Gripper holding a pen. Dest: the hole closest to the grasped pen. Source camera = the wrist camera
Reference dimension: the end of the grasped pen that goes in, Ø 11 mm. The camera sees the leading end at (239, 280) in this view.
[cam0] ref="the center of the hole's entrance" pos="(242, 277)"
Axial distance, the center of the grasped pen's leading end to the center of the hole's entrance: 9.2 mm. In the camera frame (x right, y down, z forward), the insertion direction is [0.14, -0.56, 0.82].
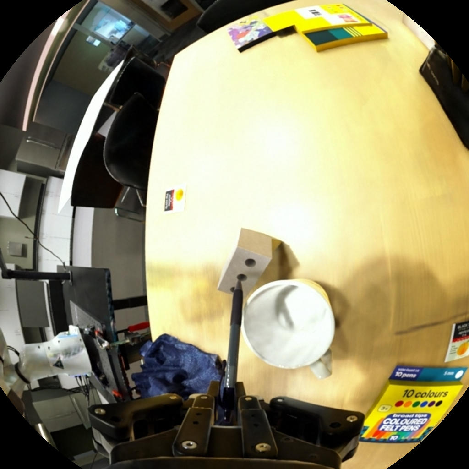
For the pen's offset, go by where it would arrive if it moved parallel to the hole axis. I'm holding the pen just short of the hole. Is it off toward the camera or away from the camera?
It's off toward the camera.

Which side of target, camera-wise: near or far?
Near.

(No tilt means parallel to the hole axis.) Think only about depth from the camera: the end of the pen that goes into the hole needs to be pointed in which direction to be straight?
Away from the camera

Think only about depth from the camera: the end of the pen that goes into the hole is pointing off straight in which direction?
Toward the camera

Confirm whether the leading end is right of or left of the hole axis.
left

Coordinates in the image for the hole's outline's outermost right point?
(247, 278)

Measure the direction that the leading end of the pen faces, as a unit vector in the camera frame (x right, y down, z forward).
[0.08, -0.65, 0.75]

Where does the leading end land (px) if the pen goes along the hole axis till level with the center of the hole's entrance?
(240, 274)

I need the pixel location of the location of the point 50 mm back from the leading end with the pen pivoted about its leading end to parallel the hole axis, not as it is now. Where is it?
(232, 320)
